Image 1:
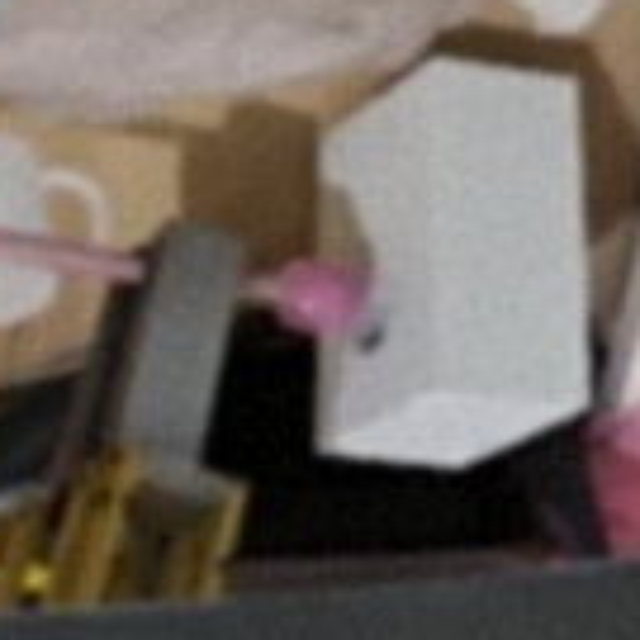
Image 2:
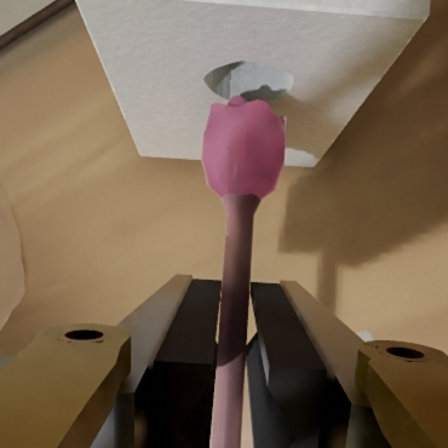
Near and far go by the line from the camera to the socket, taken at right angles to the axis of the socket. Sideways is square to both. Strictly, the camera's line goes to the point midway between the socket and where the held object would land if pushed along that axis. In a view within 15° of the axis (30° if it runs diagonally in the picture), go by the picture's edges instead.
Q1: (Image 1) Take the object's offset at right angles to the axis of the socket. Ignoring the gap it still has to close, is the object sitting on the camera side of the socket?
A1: No
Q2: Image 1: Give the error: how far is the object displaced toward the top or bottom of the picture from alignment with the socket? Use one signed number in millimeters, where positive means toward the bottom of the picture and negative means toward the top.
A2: -3.0 mm
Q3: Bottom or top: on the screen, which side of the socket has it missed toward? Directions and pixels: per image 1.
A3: top
